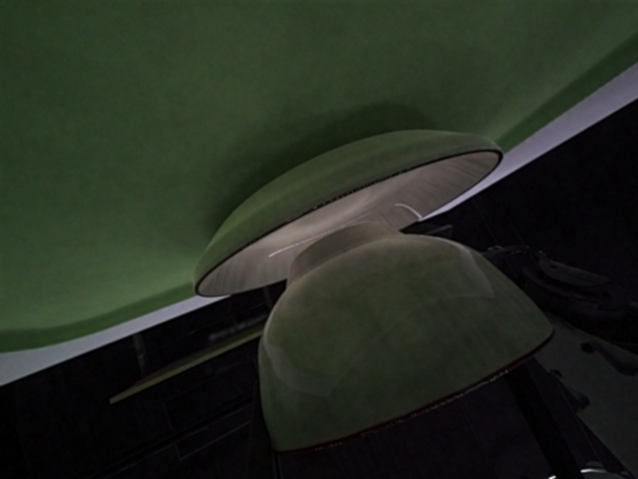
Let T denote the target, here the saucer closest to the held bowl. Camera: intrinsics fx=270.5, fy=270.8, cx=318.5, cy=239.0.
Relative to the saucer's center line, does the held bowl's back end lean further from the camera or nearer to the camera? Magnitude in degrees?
Nearer, 14°
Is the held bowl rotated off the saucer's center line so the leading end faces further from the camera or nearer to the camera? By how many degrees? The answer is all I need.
Further, 14°
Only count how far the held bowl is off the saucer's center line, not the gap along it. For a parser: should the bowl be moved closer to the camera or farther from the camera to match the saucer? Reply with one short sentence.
It should be moved farther from the camera.
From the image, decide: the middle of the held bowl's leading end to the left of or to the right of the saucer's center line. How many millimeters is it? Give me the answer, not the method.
Left, 6.4 mm
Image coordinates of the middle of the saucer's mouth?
(346, 240)
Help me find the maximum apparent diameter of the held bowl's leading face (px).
112 px
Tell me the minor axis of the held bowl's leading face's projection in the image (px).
40 px
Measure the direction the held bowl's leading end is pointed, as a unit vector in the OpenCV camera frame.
[-0.36, -0.83, 0.42]
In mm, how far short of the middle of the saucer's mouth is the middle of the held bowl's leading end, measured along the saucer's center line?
8.1 mm
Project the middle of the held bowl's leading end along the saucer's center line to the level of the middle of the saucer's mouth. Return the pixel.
(334, 239)
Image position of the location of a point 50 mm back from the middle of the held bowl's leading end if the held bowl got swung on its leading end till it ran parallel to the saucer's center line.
(380, 344)
